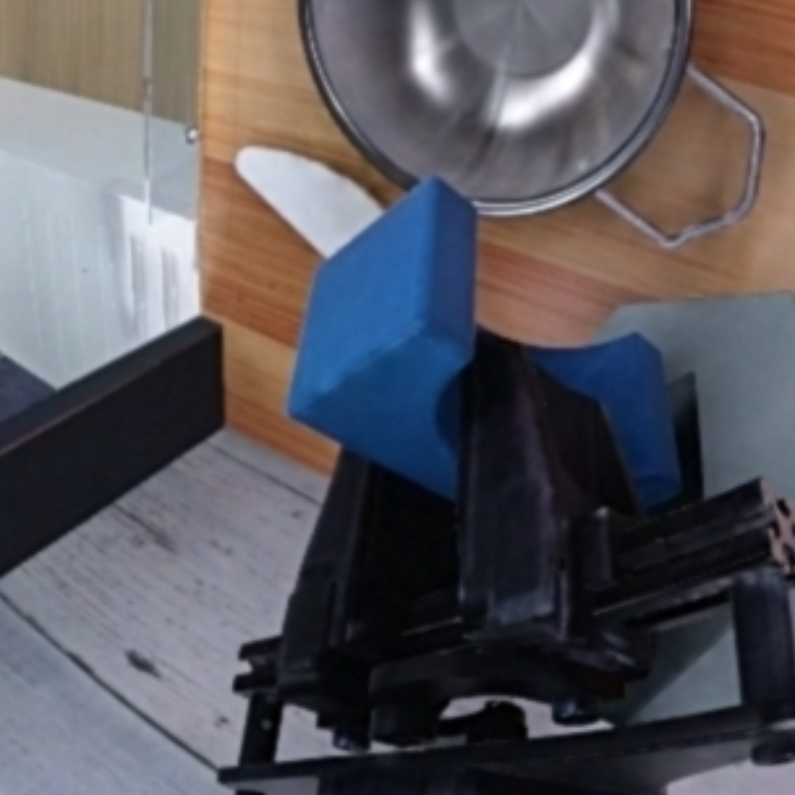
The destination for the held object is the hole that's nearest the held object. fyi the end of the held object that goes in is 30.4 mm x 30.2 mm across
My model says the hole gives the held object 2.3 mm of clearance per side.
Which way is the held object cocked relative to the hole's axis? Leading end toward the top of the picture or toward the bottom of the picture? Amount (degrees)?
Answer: up, 2°
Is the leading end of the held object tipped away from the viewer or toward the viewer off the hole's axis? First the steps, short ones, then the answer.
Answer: If it were straight, the held object would be seen about 50° from end-on
It's seen about 44° from end-on
Its back end leans 50 - 44 = 6° toward the viewer, so its leading end points away from the viewer
Final answer: away
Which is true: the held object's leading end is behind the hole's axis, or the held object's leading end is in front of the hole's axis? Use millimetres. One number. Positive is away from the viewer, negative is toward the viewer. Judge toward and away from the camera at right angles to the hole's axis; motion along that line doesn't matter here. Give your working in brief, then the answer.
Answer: Leading end at (606, 450), hole at (623, 481)
Gap along the axis ≈ 5.4 mm
Pushed straight in, it lands at (624, 463)
Its miss has a component of 9.7 px away from the viewer
Scale that way ≈ 3.51 px/mm
Offset = 9.7 / 3.51 = 2.8 mm
Final answer: 2.8
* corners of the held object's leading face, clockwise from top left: (540, 415), (663, 350), (687, 492), (545, 549)
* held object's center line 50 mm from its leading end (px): (408, 320)
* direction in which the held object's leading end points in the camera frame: [0.75, 0.51, 0.43]
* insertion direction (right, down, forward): [0.77, 0.55, 0.33]
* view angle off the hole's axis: 48°
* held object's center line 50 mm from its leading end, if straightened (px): (400, 303)
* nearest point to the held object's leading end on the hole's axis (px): (605, 468)
